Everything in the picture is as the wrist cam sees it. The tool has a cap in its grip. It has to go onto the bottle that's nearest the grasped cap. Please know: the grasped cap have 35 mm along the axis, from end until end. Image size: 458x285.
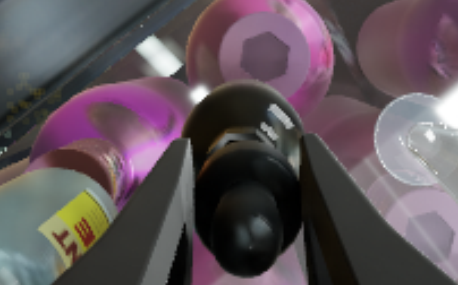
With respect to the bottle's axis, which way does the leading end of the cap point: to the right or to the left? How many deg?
0 degrees
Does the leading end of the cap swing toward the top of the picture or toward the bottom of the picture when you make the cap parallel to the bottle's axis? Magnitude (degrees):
0 degrees
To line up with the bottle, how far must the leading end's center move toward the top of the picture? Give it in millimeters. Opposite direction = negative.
3.2
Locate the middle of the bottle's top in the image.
[241, 169]
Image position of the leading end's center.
[247, 192]
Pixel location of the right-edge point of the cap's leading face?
[299, 192]
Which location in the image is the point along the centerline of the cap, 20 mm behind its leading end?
[247, 220]
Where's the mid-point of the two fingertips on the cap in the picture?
[246, 160]
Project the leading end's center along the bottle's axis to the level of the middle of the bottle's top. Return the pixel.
[248, 183]
